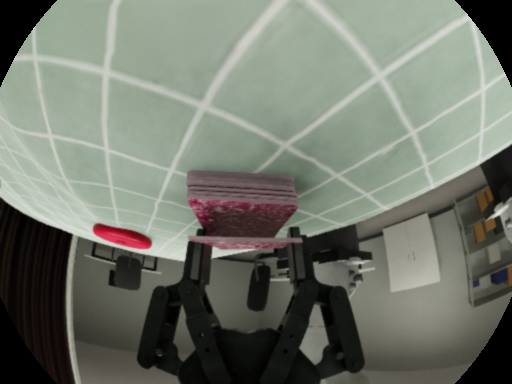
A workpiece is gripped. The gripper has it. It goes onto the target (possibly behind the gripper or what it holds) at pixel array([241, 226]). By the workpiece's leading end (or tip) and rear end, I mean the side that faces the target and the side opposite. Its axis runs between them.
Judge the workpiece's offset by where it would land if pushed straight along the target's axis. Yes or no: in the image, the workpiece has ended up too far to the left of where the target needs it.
No
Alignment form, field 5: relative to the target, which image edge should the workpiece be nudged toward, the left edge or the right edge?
Left edge
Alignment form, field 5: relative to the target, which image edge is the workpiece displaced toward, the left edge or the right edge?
Right edge
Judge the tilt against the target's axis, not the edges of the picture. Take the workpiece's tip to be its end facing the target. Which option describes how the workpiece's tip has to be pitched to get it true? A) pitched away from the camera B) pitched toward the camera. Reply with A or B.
A
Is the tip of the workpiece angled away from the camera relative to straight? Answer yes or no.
no
